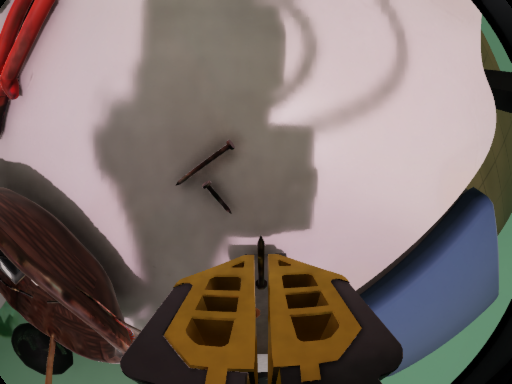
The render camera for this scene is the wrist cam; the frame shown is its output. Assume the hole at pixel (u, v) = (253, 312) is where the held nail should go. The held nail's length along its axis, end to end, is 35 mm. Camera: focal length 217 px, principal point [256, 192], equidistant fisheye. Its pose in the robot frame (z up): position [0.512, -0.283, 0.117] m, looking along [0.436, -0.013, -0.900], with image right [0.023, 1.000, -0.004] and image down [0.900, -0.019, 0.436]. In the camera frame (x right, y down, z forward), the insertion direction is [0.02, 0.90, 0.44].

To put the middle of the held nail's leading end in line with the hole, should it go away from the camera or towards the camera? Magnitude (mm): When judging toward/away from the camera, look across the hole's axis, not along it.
towards, 3.4 mm

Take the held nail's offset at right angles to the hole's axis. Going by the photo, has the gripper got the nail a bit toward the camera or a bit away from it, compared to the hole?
A bit away from the camera, 3.4 mm.

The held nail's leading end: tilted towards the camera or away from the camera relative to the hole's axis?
away

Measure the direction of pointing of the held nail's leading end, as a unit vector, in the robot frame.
[0.99, 0.00, -0.12]

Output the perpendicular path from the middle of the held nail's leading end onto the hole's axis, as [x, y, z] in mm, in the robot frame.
[0.0, -4.2, 3.5]

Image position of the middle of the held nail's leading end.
[261, 284]

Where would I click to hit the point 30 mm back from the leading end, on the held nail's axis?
[260, 244]

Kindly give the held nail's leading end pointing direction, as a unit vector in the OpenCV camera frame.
[0.02, 0.84, 0.54]

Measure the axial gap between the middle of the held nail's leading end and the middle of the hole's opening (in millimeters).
20.9 mm

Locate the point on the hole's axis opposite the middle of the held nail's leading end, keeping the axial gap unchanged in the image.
[252, 290]

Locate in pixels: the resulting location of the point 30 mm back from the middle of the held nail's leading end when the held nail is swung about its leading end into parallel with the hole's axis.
[260, 238]
